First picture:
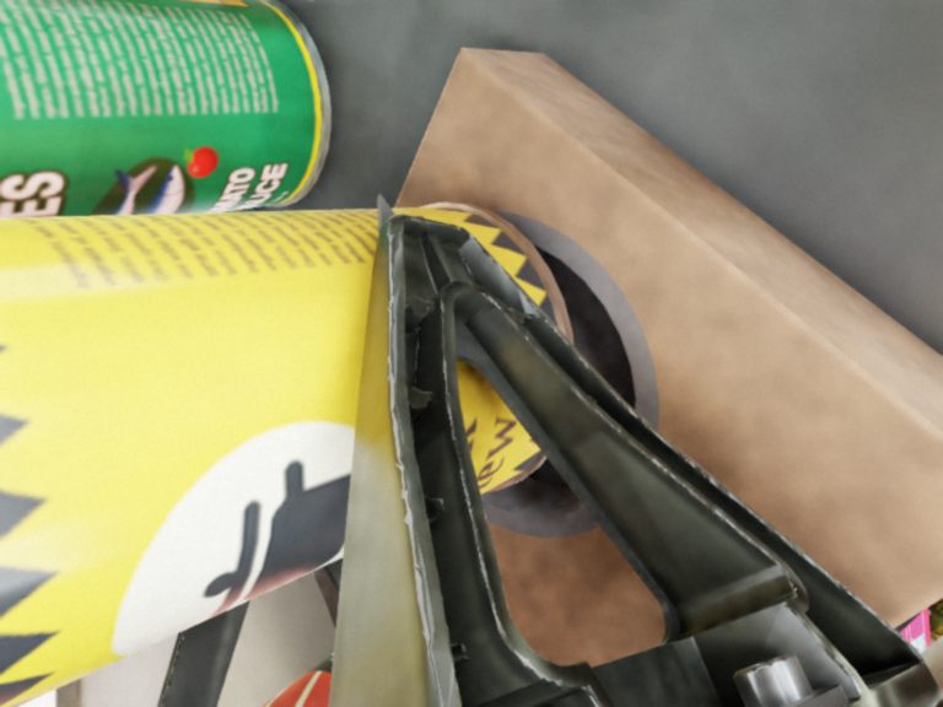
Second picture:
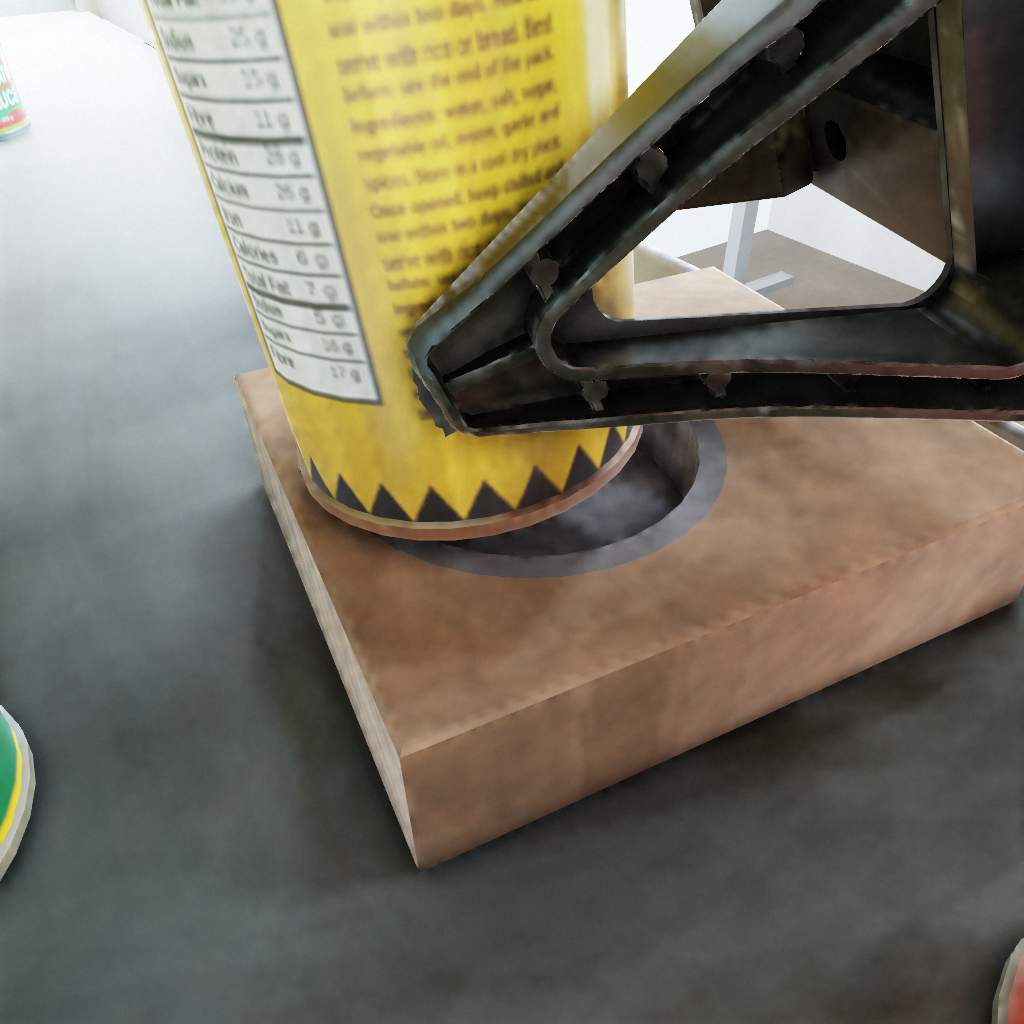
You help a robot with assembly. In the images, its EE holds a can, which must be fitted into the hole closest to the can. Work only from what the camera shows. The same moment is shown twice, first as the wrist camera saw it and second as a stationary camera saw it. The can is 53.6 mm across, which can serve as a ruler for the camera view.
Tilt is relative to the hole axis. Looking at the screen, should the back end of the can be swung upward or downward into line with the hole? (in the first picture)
downward
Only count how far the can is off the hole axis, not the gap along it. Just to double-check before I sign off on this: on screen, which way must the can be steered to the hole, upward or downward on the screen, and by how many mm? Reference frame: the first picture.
Downward, 9.0 mm
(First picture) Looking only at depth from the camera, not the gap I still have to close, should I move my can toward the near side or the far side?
Toward the near side.
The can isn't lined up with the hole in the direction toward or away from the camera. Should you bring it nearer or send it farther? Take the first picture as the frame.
Nearer
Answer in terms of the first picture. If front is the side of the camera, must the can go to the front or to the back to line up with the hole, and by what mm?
To the front, 2.8 mm.
